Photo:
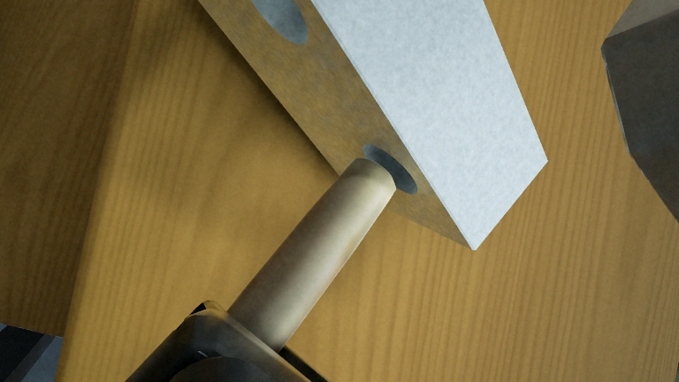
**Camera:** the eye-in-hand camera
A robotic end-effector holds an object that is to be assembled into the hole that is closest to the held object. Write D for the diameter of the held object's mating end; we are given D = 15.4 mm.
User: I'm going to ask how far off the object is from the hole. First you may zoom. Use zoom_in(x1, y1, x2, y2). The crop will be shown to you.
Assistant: zoom_in(120, 40, 420, 340)
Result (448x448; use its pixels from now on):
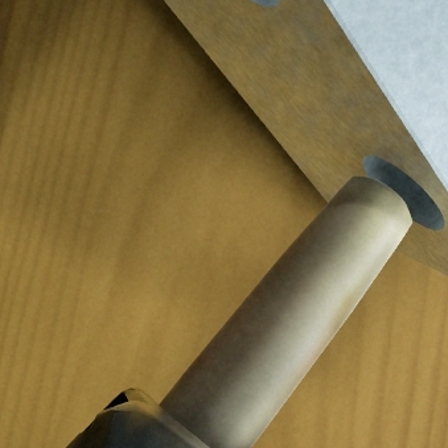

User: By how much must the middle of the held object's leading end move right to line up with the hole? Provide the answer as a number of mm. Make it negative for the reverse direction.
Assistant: 2.1

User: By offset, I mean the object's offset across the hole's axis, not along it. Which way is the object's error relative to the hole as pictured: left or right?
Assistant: Left

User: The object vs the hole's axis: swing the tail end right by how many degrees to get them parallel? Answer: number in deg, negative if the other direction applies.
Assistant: -4

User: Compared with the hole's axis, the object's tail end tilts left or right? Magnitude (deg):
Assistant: right, 4°

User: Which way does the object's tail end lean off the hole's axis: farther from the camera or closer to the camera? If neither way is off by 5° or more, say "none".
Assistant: none

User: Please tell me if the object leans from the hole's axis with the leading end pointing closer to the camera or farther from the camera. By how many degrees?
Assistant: farther, 1°
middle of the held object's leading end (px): (387, 193)
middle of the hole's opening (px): (402, 193)
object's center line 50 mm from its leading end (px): (204, 426)
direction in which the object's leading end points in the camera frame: [0.61, -0.76, 0.21]
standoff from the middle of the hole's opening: 1.9 mm
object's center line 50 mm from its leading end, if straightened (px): (187, 411)
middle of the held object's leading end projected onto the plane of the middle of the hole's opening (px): (394, 185)
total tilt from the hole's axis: 4°
